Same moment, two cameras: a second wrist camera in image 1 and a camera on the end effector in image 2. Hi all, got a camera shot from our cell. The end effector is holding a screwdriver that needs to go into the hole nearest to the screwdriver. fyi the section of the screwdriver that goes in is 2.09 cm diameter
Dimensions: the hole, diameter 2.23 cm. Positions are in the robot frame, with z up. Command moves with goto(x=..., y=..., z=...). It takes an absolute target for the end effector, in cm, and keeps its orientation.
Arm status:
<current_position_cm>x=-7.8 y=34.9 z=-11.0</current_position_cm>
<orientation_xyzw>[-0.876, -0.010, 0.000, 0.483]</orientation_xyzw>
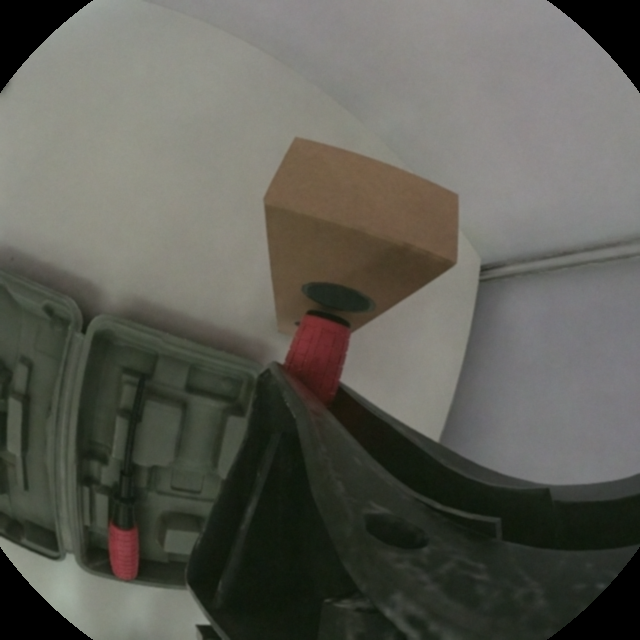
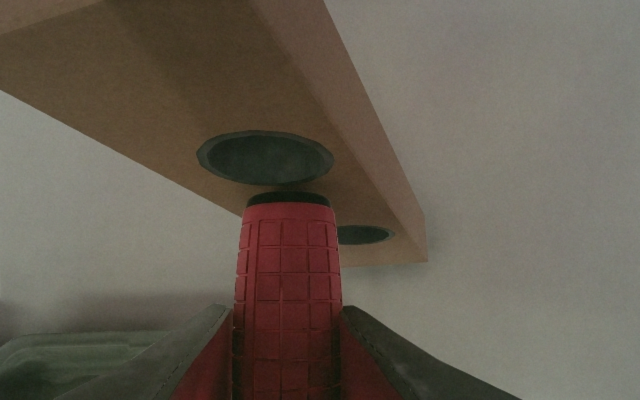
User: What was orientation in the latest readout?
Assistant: [-0.876, -0.010, 0.000, 0.483]
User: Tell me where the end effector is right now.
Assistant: x=-7.8 y=34.9 z=-11.0
